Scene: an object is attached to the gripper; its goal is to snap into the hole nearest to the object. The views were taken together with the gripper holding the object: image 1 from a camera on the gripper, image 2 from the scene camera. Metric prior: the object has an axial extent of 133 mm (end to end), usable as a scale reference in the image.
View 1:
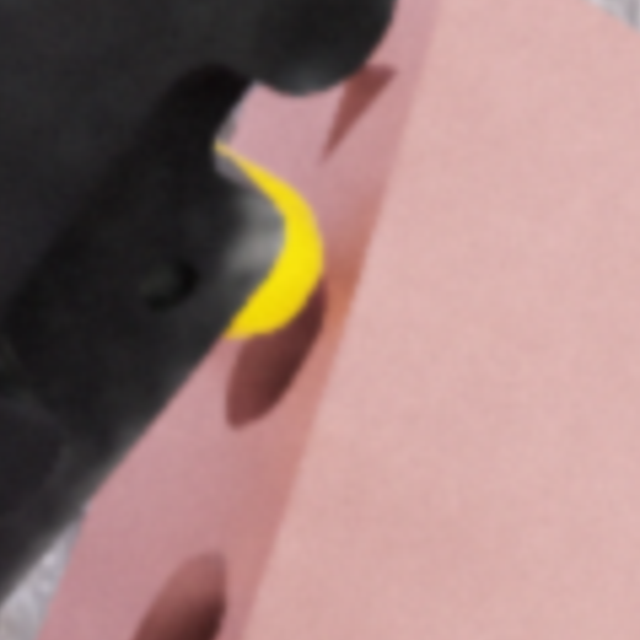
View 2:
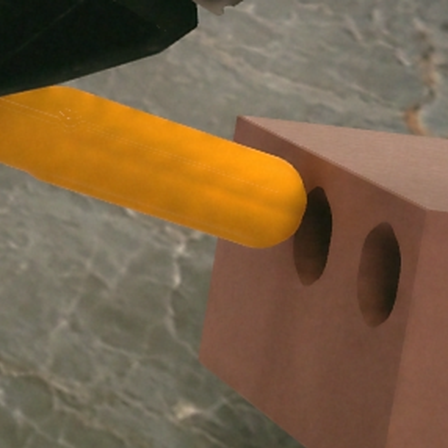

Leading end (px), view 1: (293, 285)
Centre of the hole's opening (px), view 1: (275, 348)
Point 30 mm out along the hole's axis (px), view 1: (14, 208)
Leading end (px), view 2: (295, 212)
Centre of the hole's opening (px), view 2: (312, 236)
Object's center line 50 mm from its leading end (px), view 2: (55, 133)
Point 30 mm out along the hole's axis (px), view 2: (155, 220)
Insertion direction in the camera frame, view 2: [0.94, 0.08, 0.34]
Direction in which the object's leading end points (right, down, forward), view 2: [0.85, 0.26, 0.46]
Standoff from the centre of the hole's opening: 2 mm
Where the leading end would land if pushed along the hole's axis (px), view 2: (304, 213)
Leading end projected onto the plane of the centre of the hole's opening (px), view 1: (306, 292)

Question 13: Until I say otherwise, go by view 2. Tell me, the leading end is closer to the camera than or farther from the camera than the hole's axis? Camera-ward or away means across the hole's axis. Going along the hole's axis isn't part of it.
Farther

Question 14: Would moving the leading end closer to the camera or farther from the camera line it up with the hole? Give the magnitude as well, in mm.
Closer, 5 mm

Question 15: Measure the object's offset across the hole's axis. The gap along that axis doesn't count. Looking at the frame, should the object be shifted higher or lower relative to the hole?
Lower

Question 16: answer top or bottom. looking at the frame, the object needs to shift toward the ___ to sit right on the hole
bottom

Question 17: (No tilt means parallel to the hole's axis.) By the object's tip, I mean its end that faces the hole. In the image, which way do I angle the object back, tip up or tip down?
Tip up

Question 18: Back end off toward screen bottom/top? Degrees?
Toward screen top, 10.6°

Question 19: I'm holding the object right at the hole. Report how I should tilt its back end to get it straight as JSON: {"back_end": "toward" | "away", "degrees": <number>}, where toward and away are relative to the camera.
{"back_end": "away", "degrees": 8.0}

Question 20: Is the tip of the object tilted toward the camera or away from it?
away
